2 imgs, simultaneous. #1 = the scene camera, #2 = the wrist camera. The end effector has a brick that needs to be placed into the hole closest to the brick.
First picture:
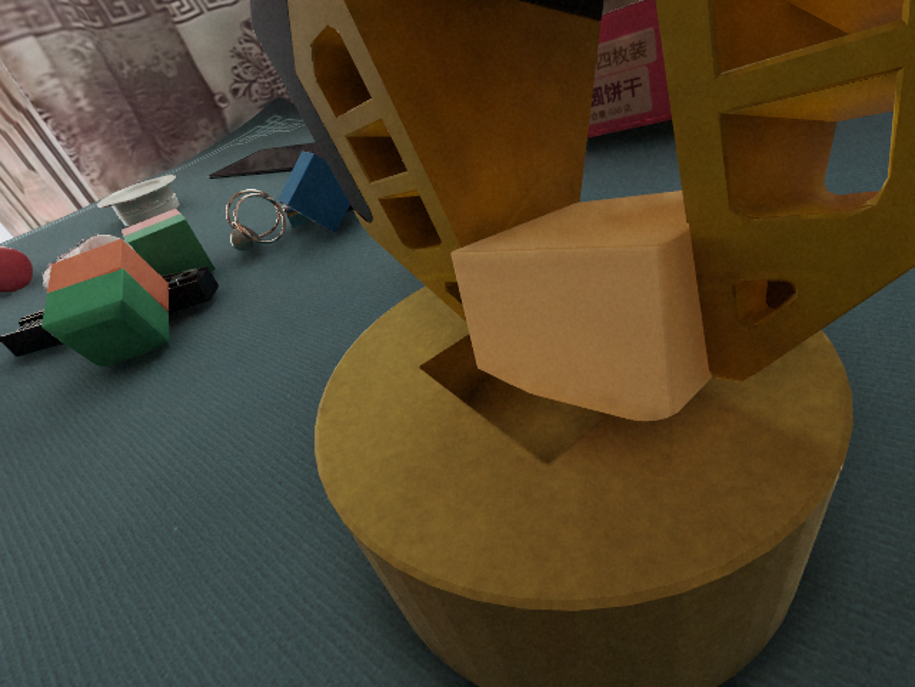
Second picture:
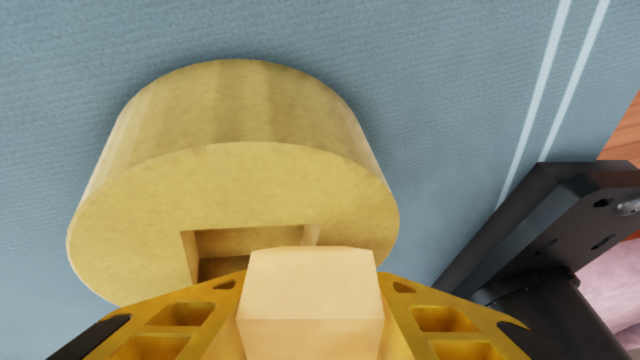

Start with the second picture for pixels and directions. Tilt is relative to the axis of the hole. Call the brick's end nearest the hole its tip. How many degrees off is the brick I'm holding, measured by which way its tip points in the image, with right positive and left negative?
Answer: 11°
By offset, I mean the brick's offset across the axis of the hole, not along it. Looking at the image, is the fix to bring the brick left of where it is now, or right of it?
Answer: The fix is to bring it left.
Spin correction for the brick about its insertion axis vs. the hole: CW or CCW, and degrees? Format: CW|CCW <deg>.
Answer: CW 9
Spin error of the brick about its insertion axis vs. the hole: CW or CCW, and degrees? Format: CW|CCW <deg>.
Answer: CCW 9
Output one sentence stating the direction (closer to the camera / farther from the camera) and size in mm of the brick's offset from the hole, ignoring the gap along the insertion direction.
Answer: The brick is 2.2 mm farther from the camera.
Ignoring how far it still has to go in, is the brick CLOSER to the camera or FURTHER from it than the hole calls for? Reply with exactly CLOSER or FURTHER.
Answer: FURTHER
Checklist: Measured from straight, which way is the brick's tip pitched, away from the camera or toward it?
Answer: The tip is pitched 11° away from the camera.
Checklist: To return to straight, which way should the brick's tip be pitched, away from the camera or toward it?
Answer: The tip should be pitched 11° toward the camera.
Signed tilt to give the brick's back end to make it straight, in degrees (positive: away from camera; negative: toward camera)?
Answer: +11°
